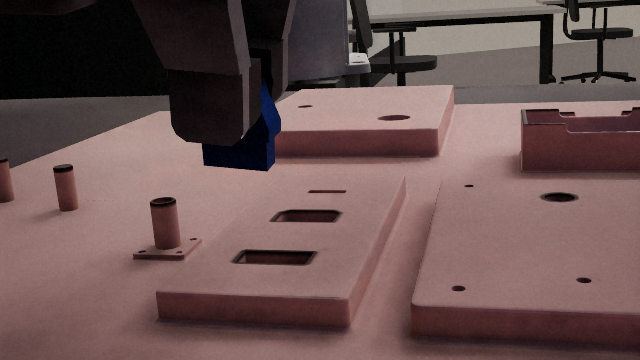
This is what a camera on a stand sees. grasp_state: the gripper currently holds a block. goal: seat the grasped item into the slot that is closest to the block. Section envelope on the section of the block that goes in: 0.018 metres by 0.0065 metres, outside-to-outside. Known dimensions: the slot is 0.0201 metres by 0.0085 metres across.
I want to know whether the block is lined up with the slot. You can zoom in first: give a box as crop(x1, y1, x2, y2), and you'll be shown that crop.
crop(130, 80, 360, 310)
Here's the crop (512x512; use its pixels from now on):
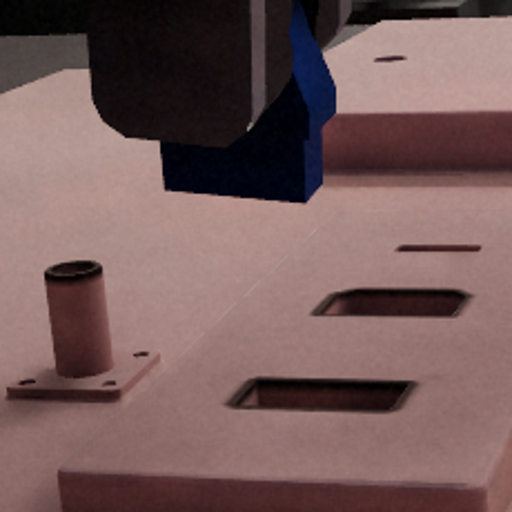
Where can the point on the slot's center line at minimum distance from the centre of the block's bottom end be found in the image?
[304, 179]
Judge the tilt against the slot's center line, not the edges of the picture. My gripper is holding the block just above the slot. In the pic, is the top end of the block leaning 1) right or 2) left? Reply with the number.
1
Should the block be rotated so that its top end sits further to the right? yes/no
no
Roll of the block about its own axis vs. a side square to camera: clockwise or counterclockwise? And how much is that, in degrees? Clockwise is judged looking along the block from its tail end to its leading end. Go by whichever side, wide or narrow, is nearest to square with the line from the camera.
Clockwise, 21.6°
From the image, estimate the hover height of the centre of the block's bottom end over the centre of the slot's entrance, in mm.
27.4 mm
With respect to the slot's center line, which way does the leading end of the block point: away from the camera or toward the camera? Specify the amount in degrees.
Away, 10.4°
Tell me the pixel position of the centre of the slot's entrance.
[321, 394]
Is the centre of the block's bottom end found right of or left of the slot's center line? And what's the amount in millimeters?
Left, 7.2 mm
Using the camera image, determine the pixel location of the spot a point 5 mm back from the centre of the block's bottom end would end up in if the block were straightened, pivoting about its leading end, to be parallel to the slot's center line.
[240, 145]
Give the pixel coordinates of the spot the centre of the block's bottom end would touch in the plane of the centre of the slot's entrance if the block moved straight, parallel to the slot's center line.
[263, 402]
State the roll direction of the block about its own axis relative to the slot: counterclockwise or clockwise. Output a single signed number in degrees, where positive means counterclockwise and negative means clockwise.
-1.8
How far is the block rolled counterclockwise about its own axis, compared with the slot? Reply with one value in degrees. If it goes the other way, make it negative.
-1.8
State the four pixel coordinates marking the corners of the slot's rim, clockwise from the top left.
[256, 380], [407, 383], [391, 409], [233, 404]
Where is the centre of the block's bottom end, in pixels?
[243, 186]
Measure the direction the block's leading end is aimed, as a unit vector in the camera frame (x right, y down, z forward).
[0.01, 0.91, 0.42]
